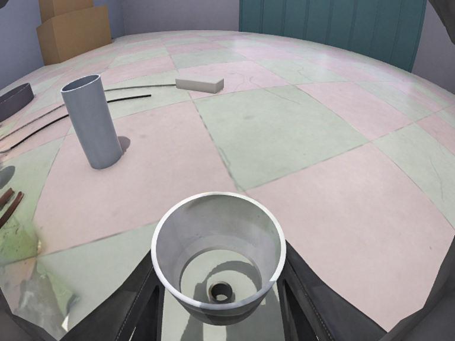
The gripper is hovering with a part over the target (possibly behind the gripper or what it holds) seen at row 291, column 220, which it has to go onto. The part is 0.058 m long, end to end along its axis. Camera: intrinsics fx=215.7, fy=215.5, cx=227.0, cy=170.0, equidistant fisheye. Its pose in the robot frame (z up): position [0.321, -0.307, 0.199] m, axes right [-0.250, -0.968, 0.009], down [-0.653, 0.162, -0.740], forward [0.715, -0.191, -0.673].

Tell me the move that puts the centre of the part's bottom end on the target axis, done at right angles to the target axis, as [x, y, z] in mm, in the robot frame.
[3.2, -0.1, 0.0]
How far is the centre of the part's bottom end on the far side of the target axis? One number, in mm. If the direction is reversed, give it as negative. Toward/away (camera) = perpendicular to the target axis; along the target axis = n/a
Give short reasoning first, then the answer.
Bottom at [220, 284], target at [220, 291]
Gap along the axis ≈ 29.0 mm
Pushed straight on, it lands at [221, 295]
Its miss has a component of 4.0 px closer to the camera
Scale that way ≈ 1.24 px/mm
Offset = 4.0 / 1.24 = 3.2 mm
=> -3.2
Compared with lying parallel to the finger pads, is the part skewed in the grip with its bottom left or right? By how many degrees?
0°
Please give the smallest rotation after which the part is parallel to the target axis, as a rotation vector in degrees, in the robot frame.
[0, 1, 0]
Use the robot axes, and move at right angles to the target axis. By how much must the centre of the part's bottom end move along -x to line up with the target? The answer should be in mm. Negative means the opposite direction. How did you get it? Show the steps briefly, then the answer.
Move right ≈ -0.5 mm, along [-0.18, -0.98, 0.00]
Move farther from the camera ≈ 3.2 mm, along [0.98, -0.18, 0.00]
x: -0.5 × -0.18 + 3.2 × 0.98 = 3.2 mm
=> -3.2
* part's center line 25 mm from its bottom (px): [219, 271]
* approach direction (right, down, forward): [-0.01, 0.74, 0.67]
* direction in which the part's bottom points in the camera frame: [-0.01, 0.73, 0.68]
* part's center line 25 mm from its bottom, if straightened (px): [219, 270]
